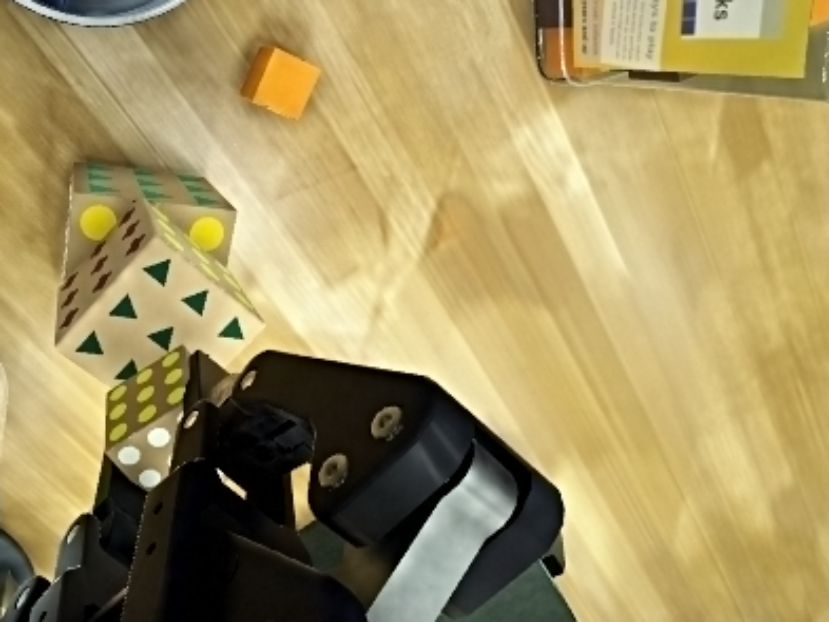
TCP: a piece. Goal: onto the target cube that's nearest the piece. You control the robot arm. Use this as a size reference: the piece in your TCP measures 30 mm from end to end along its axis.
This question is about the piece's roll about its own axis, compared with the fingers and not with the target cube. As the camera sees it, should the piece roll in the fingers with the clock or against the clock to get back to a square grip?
against the clock

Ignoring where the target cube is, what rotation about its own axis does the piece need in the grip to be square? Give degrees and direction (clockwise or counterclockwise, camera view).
14.0° counterclockwise

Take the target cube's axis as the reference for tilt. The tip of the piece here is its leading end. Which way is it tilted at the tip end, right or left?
right

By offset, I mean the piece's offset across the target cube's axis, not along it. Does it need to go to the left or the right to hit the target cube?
right

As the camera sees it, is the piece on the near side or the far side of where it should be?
the far side

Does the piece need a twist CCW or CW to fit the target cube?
It needs a 13.2° twist CCW.
